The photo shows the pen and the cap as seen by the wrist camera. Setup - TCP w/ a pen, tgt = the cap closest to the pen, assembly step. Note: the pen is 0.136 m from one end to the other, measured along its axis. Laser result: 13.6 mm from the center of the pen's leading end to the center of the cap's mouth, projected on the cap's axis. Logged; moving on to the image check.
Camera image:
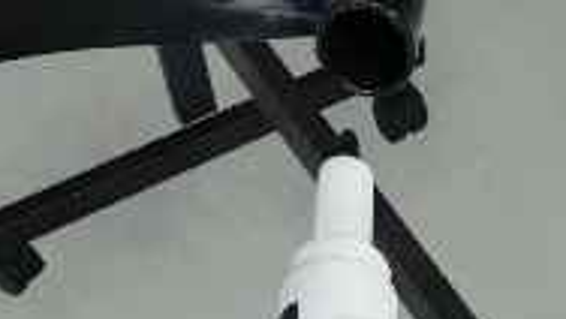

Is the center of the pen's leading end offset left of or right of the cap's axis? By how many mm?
0.6 mm right

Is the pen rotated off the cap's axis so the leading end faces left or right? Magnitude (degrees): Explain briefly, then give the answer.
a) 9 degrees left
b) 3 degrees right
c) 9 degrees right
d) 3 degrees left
Leading end at [348, 131]
20 mm back along its center line: [341, 253]
If it were straight, that would be at [320, 240]
The difference has a component of 24.3 px right
At about 7.92 px/mm, that's 24.3 / 7.92 = 3.1 mm
Its back end leans asin(3.1 / 20) = 9° that way, so its leading end points left
=> a

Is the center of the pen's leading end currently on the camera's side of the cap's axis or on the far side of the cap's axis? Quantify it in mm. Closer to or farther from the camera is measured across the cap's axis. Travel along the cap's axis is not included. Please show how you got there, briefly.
Leading end at [348, 131], cap at [365, 51]
Gap along the axis ≈ 13.6 mm
Pushed straight in, it lands at [366, 64]
Its miss has a component of 11.3 px away from the camera
Scale that way ≈ 6.46 px/mm
Offset = 11.3 / 6.46 = 1.7 mm
=> 1.7 mm to the far side

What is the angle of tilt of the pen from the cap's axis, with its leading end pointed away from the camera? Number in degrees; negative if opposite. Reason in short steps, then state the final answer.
Leading end at [348, 131]
20 mm back along its center line: [341, 253]
If it were straight, that would be at [320, 240]
The difference has a component of 6.6 px away from the camera
At about 5.7 px/mm, that's 6.6 / 5.7 = 1.2 mm
Its back end leans asin(1.2 / 20) = 3° that way, so its leading end points towards the camera
=> -3

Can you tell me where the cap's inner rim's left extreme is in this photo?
[324, 35]

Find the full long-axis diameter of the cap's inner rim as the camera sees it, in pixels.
88

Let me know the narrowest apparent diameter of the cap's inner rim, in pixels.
74

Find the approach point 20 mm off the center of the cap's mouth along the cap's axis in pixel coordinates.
[338, 152]
